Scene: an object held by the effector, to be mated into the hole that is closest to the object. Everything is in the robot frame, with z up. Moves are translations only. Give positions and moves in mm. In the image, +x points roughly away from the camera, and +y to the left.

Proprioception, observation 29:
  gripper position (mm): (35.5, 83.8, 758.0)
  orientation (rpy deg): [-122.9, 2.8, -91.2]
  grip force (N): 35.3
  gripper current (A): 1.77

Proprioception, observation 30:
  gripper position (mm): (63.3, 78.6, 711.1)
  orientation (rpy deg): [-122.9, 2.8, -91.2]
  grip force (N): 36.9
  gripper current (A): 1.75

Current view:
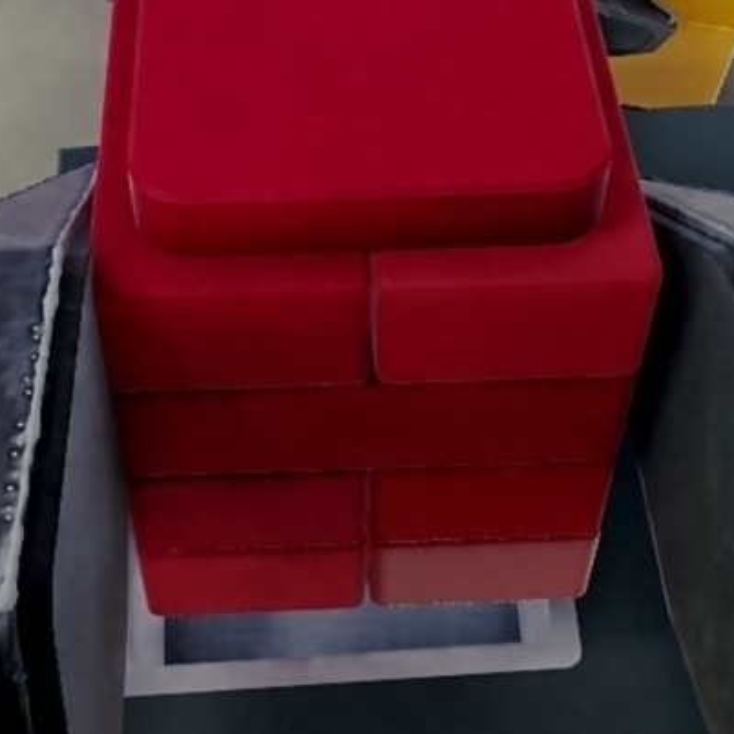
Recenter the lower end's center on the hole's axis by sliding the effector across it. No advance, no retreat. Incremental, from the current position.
(0.1, 2.3, 0.0)
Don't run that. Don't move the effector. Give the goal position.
(63.3, 78.6, 711.1)
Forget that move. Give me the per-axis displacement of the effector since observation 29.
(27.8, -5.2, -46.9)
